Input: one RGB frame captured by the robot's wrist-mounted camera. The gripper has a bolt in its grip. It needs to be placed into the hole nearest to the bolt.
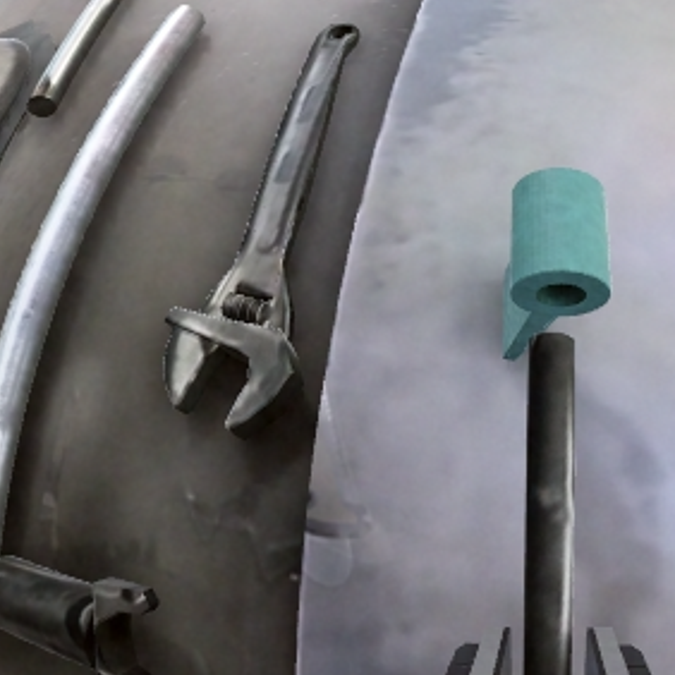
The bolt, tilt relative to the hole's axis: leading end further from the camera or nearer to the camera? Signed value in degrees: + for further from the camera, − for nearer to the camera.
-3
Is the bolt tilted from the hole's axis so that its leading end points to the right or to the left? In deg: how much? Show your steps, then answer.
Leading end at [551, 339]
50 mm back along its center line: [549, 513]
If it were straight, that would be at [553, 513]
The difference has a component of 3.3 px to the left
At about 3.71 px/mm, that's 3.3 / 3.71 = 0.9 mm
Its back end leans asin(0.9 / 50) = 1° that way, so its leading end points to the right
Final answer: right, 1°
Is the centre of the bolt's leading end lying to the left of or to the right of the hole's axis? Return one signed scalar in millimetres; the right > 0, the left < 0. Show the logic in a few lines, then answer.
Leading end at [551, 339], hole at [560, 295]
Gap along the axis ≈ 15.5 mm
Pushed straight in, it lands at [551, 292]
Its miss has a component of 9.7 px to the left
Scale that way ≈ 3.41 px/mm
Offset = 9.7 / 3.41 = 2.8 mm
Final answer: -2.8
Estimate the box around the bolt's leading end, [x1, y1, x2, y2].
[528, 331, 575, 347]
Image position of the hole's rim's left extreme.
[535, 296]
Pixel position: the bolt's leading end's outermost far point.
[552, 347]
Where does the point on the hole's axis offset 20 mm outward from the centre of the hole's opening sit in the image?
[561, 356]
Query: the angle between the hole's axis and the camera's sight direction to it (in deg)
62°
